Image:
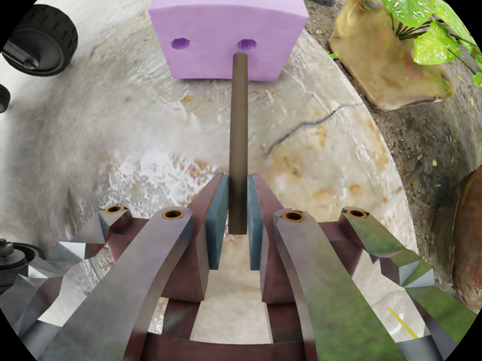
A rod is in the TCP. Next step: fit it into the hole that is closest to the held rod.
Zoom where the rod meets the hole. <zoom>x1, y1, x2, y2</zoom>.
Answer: <zoom>180, 20, 280, 120</zoom>
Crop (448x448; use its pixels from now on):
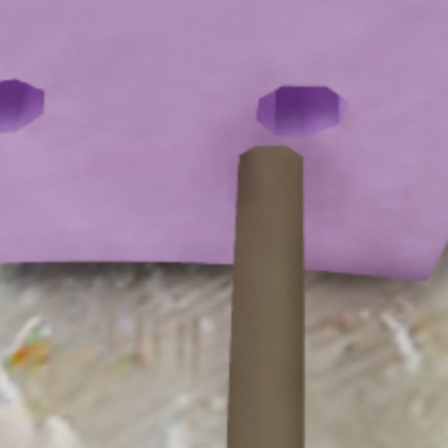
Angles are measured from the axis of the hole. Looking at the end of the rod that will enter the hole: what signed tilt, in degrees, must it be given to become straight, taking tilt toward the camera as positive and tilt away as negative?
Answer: 5°
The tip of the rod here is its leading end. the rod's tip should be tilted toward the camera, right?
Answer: yes
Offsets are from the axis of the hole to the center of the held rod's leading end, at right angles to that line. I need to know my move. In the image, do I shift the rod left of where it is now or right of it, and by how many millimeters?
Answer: Right of it, 6 mm
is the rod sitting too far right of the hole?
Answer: no
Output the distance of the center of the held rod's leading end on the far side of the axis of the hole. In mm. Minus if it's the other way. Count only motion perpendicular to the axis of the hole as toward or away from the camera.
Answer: 0
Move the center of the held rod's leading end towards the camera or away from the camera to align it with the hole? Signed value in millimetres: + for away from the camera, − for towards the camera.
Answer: 0
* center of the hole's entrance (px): [302, 111]
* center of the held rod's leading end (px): [270, 163]
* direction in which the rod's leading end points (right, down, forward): [0.01, -0.99, 0.15]
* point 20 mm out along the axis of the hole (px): [302, 186]
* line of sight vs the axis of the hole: 45 degrees
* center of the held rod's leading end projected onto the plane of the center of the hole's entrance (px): [271, 111]
